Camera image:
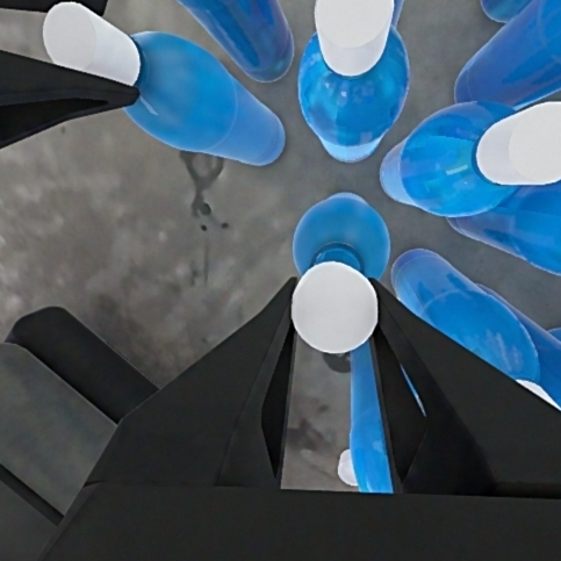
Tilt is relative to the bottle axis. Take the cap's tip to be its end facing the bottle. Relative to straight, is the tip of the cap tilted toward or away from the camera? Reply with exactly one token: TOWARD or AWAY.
AWAY

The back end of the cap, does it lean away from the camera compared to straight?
No

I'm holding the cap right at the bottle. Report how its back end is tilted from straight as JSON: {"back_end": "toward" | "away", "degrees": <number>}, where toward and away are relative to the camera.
{"back_end": "toward", "degrees": 14}

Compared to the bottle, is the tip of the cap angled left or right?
Left.
